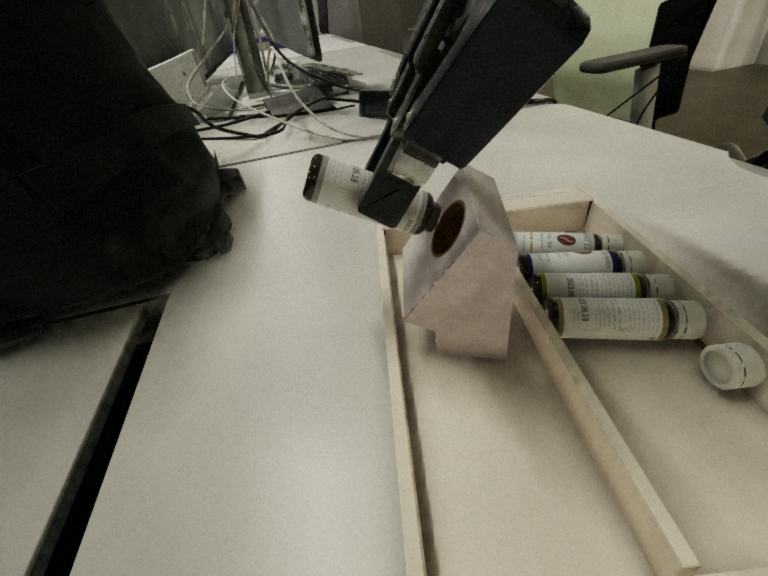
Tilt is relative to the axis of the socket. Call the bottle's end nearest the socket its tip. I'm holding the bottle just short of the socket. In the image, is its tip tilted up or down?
Up
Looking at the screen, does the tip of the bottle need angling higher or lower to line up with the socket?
Lower
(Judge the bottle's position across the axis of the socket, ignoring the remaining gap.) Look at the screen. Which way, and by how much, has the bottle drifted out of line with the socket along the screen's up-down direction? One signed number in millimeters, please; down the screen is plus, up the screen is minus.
-2 mm
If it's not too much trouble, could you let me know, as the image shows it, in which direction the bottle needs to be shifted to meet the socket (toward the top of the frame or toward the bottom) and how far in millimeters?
Toward the bottom of the frame, 2 mm
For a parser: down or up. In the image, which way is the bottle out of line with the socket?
up
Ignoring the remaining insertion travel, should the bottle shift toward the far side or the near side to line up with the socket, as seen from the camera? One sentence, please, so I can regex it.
It should shift toward the near side.
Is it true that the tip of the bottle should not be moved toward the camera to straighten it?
Yes
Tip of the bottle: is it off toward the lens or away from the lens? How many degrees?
Toward the lens, 2°
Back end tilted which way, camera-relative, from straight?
Away from the camera.
